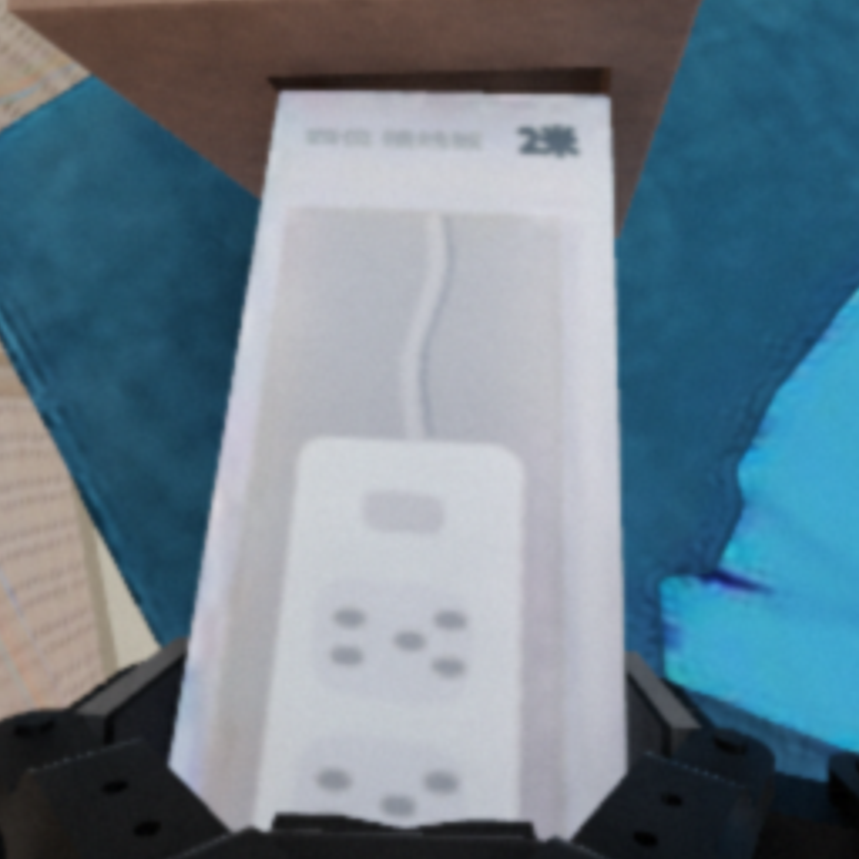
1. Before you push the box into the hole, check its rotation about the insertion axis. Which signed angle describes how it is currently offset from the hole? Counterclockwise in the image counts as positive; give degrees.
-5.1°

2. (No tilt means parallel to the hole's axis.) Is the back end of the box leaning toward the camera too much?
Yes
